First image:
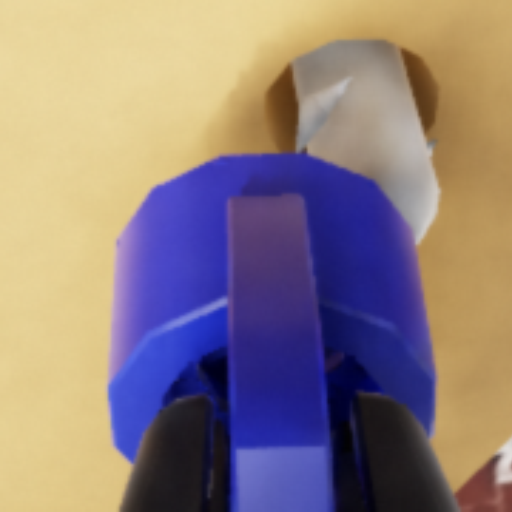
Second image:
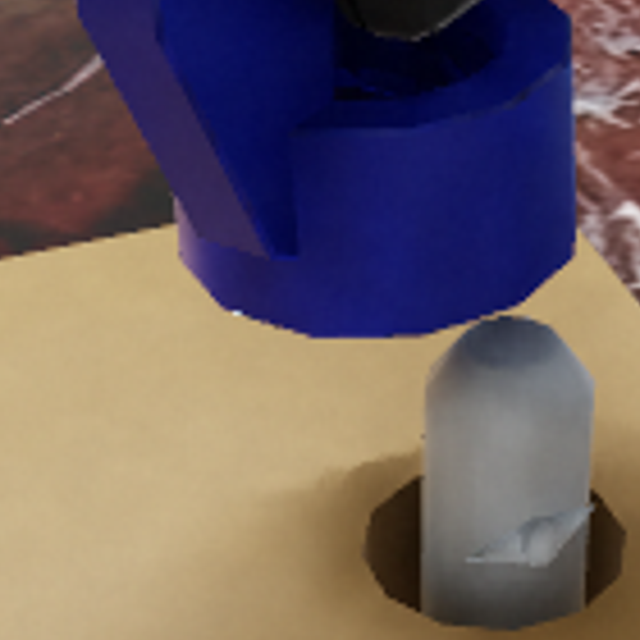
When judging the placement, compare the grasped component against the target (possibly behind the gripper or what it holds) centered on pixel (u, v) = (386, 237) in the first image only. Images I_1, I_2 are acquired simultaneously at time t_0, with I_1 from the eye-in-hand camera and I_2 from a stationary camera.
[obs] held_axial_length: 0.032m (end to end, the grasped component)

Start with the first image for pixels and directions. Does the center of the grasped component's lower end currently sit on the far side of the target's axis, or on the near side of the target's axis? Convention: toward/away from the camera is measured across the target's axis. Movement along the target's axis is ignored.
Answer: near side

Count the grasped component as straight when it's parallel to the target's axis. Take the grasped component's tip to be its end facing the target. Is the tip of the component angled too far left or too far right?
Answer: Too far right

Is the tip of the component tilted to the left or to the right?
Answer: The tip is tilted to the right.
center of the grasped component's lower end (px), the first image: (265, 258)
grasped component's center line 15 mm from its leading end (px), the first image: (274, 454)
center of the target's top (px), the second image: (511, 340)
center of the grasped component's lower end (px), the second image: (382, 240)
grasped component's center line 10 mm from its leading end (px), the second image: (371, 76)
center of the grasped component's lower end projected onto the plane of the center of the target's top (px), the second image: (383, 272)
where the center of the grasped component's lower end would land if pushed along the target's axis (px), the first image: (261, 233)
